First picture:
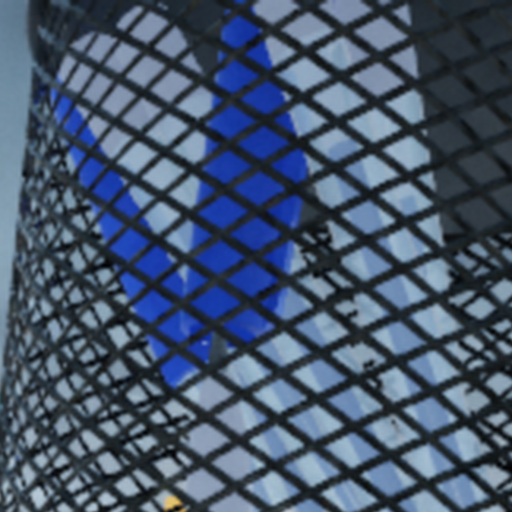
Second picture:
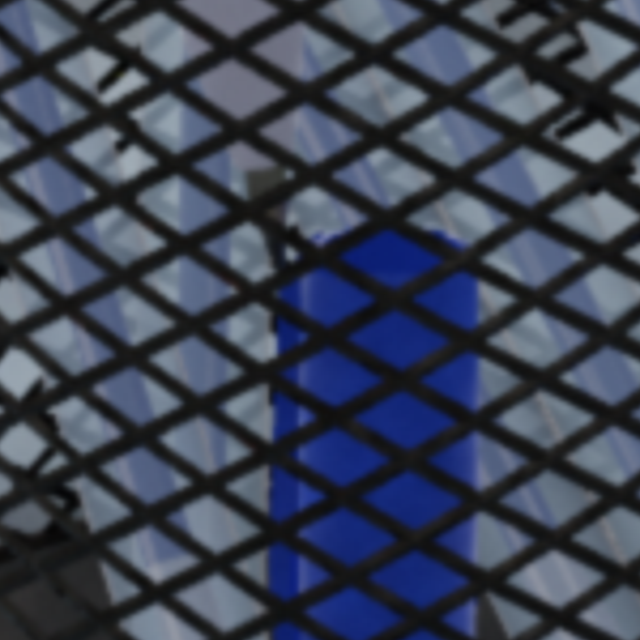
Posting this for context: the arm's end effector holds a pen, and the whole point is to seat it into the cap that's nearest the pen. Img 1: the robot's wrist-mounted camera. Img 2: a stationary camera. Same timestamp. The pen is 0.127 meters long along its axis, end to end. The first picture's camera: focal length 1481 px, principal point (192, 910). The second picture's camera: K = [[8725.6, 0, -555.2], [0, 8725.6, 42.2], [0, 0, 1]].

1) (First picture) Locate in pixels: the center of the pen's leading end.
(218, 318)
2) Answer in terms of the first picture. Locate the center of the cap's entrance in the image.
(222, 334)
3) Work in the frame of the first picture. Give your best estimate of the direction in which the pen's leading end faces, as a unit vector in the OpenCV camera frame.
[0.00, -1.00, 0.02]
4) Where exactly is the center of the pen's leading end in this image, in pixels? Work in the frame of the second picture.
(279, 268)
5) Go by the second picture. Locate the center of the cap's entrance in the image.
(390, 251)
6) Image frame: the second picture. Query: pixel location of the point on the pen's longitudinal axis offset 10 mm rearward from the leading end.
(252, 86)
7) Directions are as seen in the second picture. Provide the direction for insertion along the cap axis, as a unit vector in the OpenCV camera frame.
[0.03, 0.95, 0.32]
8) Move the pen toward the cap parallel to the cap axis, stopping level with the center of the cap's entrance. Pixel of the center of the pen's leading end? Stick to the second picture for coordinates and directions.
(279, 299)
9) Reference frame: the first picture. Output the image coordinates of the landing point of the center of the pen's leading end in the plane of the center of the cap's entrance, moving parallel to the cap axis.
(220, 301)
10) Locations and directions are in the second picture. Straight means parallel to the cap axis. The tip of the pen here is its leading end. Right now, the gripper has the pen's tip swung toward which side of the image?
Right
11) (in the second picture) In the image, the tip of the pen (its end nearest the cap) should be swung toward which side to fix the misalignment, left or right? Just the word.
left
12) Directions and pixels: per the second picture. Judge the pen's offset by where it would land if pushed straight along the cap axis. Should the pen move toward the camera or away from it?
away
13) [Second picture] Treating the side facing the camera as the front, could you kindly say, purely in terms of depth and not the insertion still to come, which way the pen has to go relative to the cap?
Toward the back
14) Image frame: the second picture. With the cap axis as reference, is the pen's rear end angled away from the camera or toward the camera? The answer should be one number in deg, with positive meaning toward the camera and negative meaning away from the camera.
-3
